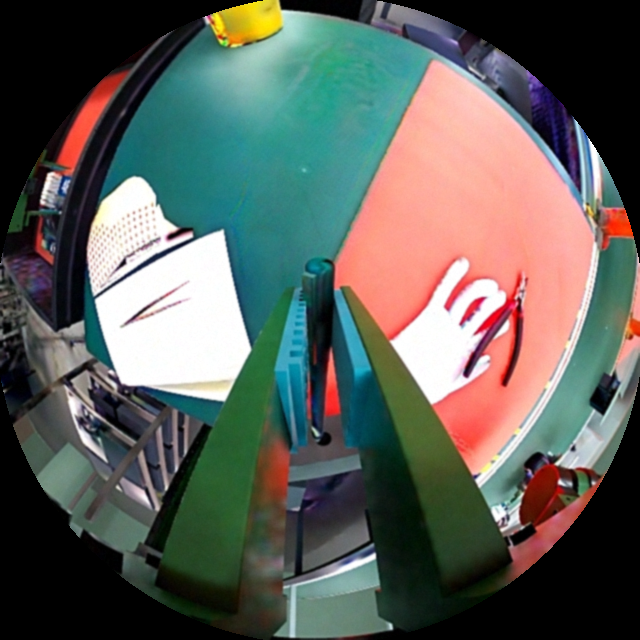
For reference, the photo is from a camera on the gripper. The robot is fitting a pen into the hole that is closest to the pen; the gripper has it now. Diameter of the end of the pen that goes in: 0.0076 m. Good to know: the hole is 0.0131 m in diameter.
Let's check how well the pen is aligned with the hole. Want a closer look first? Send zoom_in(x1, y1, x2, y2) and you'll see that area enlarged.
zoom_in(270, 400, 370, 500)
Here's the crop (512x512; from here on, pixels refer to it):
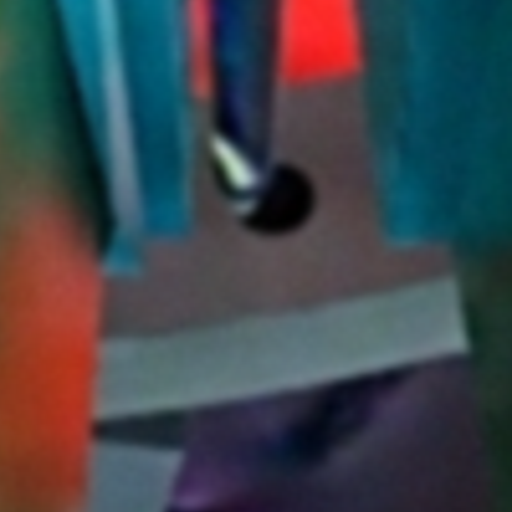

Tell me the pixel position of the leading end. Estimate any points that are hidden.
(243, 210)

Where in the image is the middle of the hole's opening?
(272, 197)

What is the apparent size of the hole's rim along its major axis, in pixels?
85 px

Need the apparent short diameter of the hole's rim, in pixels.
72 px

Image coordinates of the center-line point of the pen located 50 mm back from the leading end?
(244, 72)

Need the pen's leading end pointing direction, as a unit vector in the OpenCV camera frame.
[-0.01, 0.76, 0.65]

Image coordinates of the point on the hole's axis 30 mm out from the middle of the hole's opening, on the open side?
(274, 100)

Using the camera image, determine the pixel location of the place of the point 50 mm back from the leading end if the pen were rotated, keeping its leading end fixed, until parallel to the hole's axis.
(237, 24)

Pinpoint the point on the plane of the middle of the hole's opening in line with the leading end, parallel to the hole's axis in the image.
(243, 221)

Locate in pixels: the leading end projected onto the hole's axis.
(273, 186)

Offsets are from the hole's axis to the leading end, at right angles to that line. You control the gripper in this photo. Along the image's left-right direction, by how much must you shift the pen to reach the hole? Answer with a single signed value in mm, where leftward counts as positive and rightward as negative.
-4.4 mm

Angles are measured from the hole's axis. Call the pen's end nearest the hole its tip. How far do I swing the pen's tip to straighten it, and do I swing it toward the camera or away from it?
7°, toward the camera

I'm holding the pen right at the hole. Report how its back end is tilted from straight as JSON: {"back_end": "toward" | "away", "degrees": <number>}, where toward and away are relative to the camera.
{"back_end": "toward", "degrees": 7}

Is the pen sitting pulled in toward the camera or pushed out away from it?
Pulled in toward the camera, 4.1 mm.

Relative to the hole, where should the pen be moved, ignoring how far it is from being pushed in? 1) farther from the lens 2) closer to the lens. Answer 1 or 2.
1
